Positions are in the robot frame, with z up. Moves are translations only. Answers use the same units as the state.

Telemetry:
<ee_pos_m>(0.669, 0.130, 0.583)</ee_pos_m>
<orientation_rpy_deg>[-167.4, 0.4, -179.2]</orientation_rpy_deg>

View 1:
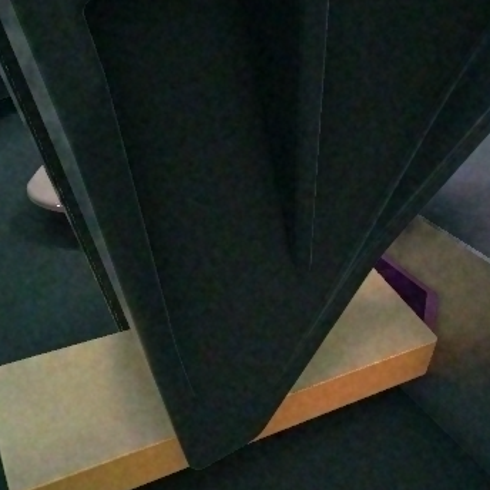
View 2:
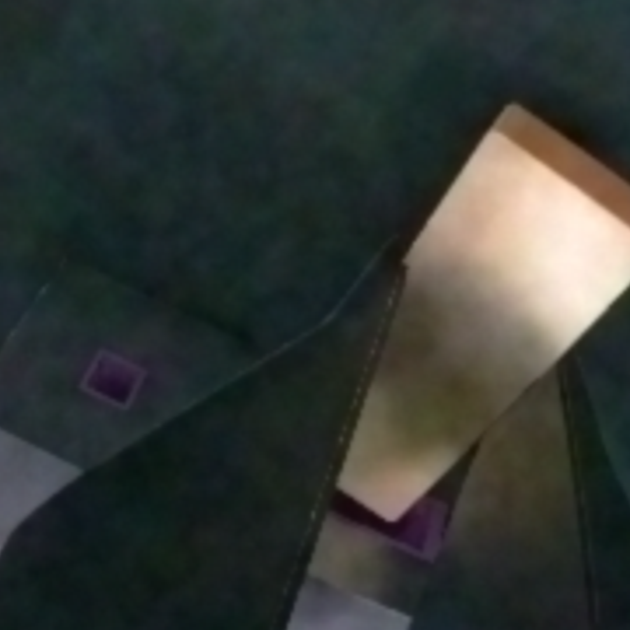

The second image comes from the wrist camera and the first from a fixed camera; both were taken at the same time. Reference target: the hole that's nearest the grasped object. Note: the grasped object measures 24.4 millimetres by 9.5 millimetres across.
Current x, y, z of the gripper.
(0.669, 0.130, 0.583)
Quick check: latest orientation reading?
[-167.4, 0.4, -179.2]
